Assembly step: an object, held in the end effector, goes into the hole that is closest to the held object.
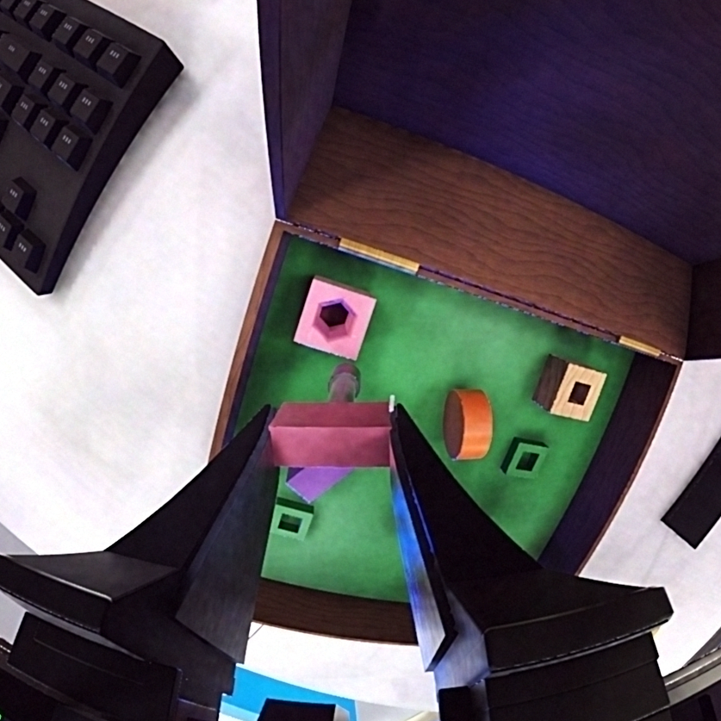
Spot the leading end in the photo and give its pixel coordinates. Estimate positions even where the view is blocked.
(346, 376)

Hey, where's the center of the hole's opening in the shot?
(334, 320)

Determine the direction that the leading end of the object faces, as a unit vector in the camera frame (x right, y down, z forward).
[0.00, -0.05, 1.00]

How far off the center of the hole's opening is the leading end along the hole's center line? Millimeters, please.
Unclear when looking along the axis: roughly 0 to 12 mm. A look from the side would settle it.

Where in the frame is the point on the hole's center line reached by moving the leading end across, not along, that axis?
(335, 324)

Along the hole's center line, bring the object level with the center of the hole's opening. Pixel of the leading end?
(345, 371)

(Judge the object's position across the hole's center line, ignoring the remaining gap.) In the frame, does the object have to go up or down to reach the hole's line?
It has to go up in the frame.

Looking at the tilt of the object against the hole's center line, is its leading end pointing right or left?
Right

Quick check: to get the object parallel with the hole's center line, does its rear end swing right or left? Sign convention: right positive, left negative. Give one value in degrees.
6.2

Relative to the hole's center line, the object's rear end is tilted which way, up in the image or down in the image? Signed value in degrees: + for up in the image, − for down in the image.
1.1
